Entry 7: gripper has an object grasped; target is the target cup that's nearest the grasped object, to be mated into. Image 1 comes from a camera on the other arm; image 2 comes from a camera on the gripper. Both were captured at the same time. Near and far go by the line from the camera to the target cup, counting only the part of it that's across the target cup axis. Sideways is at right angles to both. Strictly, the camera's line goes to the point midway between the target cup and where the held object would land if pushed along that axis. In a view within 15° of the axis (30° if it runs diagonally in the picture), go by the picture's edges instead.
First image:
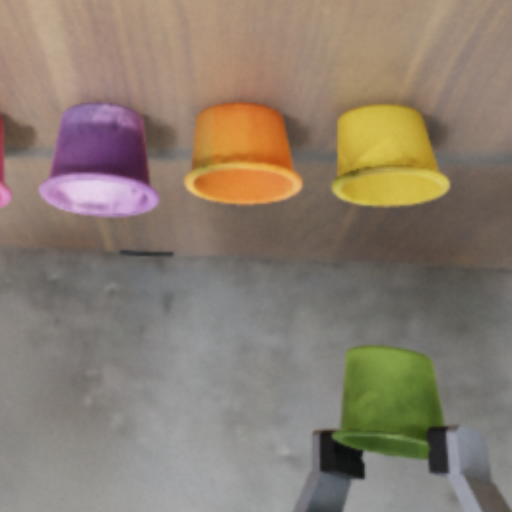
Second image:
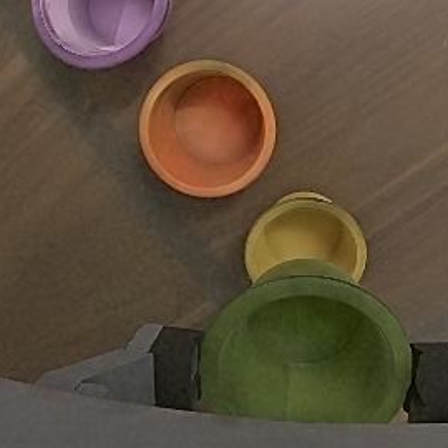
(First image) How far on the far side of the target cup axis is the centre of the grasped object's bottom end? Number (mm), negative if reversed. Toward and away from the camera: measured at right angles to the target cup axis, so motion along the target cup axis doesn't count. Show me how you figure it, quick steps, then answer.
The first image: leading end at [388, 355], target cup at [389, 189]
The second image: leading end at [305, 314], target cup at [305, 257]
Let g be the gap along the axis, d the offset away from the first image's camera, and s the offset to the right in the first image
s ≈ -11.1 mm
In the first image it looks 73.0 mm out along the axis: 0.95 g + 0.32 d = 73.0
In the second image it looks -0.7 mm across the axis (right is positive): -0.72 d + 0.69 s = -0.7
Solving: g = 80.1 mm, d = -9.7 mm
Answer: -9.7

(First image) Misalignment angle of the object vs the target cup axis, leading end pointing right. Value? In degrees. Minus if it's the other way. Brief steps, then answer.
Leading end at [388, 355]
30 mm back along its center line: [392, 428]
If it were straight, that would be at [398, 429]
The difference has a component of 5.6 px left
At about 2.48 px/mm, that's 5.6 / 2.48 = 2.3 mm
Its back end leans asin(2.3 / 30) = 4° that way, so its leading end points right
Answer: 4

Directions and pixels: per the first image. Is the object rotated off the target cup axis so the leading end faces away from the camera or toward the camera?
Away

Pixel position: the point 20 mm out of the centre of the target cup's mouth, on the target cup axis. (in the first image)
[395, 228]

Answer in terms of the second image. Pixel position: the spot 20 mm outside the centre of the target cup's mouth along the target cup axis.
[306, 276]

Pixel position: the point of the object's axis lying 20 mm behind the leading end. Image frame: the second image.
[305, 344]

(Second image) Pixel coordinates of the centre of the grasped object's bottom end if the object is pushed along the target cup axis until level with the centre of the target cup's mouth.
[302, 227]

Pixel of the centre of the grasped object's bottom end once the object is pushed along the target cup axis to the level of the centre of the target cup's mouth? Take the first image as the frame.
[365, 184]

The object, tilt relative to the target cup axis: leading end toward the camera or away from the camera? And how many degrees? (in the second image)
5° away

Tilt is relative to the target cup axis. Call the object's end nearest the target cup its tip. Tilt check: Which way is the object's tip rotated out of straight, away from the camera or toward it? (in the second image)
The tip is rotated 5° away from the camera.
